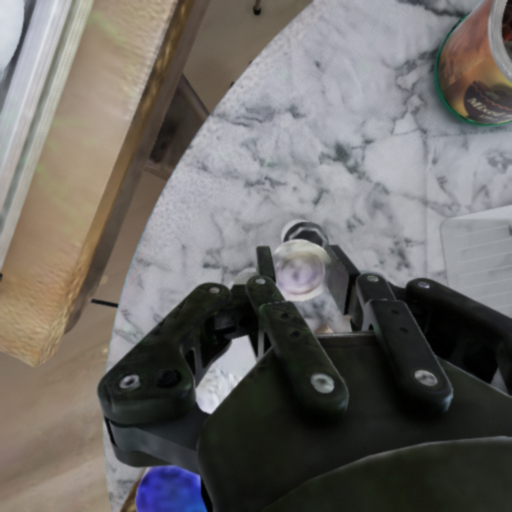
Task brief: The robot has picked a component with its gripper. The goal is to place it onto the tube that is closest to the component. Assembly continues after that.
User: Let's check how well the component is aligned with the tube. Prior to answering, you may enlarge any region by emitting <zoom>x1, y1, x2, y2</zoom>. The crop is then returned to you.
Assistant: <zoom>250, 200, 350, 300</zoom>
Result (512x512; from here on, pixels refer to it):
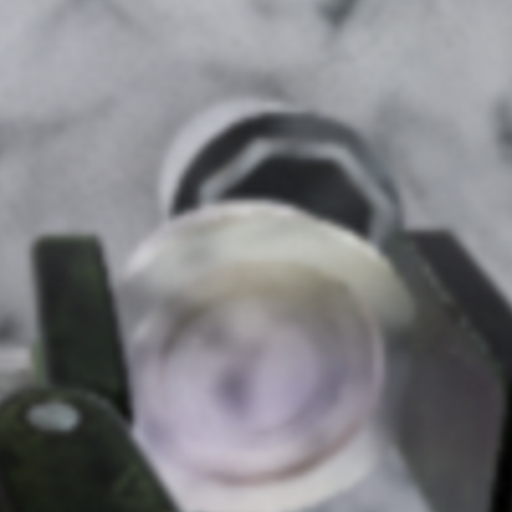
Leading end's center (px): [236, 318]
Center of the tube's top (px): [295, 241]
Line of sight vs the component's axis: 29°
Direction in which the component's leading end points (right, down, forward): [-0.02, -0.45, 0.89]
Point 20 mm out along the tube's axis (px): [315, 262]
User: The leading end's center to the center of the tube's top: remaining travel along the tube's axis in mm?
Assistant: Unclear when looking along the axis: about 1 to 20 mm. A look from the side would help.
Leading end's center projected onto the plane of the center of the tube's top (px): [232, 306]
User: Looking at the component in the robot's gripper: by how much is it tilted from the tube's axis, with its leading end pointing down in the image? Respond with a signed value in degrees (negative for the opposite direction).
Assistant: -19
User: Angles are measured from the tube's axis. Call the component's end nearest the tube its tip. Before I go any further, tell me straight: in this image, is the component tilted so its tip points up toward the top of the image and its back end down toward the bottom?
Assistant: Yes
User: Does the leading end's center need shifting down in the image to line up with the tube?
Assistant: No
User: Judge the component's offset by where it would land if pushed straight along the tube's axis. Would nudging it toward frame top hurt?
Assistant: No
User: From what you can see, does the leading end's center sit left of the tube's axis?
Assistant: Yes
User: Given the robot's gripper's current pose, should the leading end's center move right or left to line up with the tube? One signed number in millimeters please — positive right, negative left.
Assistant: 7
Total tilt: 20°
